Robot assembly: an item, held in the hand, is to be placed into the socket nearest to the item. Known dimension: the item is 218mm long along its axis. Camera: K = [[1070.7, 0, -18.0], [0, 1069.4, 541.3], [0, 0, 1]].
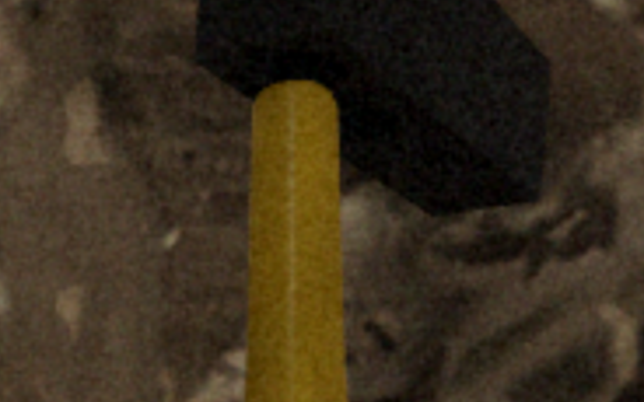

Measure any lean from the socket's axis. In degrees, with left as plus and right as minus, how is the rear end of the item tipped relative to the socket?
-4.6°
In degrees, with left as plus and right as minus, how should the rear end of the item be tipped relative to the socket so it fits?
+4.6°
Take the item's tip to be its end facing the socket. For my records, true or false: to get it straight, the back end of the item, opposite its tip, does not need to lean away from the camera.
False
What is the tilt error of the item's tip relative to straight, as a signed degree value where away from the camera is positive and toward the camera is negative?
+2.9°
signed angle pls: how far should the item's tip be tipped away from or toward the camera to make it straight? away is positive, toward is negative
-2.9°
